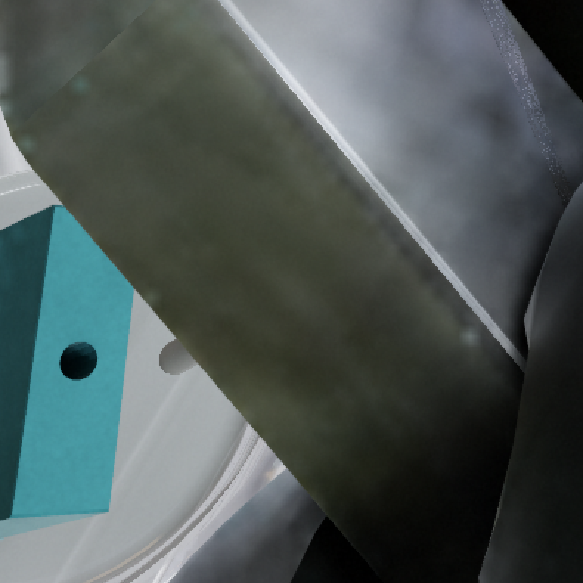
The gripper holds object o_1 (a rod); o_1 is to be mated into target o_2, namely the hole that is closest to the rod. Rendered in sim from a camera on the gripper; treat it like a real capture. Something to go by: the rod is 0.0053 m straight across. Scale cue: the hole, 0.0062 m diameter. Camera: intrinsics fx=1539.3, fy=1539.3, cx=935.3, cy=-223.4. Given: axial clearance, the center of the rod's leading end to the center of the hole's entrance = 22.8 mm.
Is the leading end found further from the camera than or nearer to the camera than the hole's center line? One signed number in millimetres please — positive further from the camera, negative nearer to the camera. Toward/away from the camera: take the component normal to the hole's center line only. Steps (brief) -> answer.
Leading end at (170, 361), hole at (78, 360)
Gap along the axis ≈ 22.8 mm
Pushed straight in, it lands at (105, 383)
Its miss has a component of 21.2 px further from the camera
Scale that way ≈ 6.29 px/mm
Offset = 21.2 / 6.29 = 3.4 mm
=> 3.4
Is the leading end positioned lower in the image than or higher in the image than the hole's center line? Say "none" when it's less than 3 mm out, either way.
Lower
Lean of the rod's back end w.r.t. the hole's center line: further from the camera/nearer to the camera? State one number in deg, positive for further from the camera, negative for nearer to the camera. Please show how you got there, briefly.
If it were straight, the rod would be seen about 26° from end-on
It's seen about 25° from end-on
Its back end leans 26 - 25 = 1° nearer to the camera, so its leading end points further from the camera
=> -1
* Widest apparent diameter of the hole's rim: 41 px
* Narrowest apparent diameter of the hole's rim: 36 px
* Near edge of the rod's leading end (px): (155, 367)
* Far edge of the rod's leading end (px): (184, 356)
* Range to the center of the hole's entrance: 31.7 cm
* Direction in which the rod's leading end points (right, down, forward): [-0.70, 0.47, 0.54]
